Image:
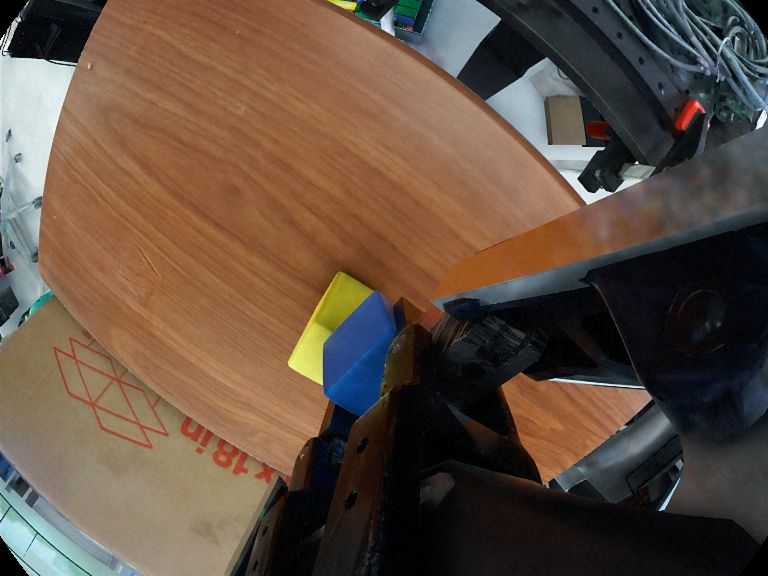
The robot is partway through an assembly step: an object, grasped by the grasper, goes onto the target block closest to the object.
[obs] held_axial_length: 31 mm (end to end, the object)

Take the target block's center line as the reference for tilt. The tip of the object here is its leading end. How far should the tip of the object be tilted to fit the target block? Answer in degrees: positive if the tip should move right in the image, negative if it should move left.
+12°
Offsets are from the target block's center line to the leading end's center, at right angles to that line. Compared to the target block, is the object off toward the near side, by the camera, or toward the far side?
Toward the near side, 20.4 mm.
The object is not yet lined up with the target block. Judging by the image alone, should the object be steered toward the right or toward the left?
Toward the left
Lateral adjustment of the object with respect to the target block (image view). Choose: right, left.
Left
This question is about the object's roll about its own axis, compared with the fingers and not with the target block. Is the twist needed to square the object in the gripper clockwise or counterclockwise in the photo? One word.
counterclockwise
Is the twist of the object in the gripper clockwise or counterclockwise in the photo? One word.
clockwise
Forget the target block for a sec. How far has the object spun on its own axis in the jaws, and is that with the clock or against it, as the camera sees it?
8 degrees with the clock
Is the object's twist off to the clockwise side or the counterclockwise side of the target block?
clockwise
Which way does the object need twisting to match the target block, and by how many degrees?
Counterclockwise, 13°
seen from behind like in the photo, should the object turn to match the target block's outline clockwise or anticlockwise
anticlockwise
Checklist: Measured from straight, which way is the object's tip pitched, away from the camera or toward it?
The tip is pitched 5° away from the camera.
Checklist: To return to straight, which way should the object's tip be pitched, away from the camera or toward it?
The tip should be pitched 5° toward the camera.
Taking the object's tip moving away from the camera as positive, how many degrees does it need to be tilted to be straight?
-5°
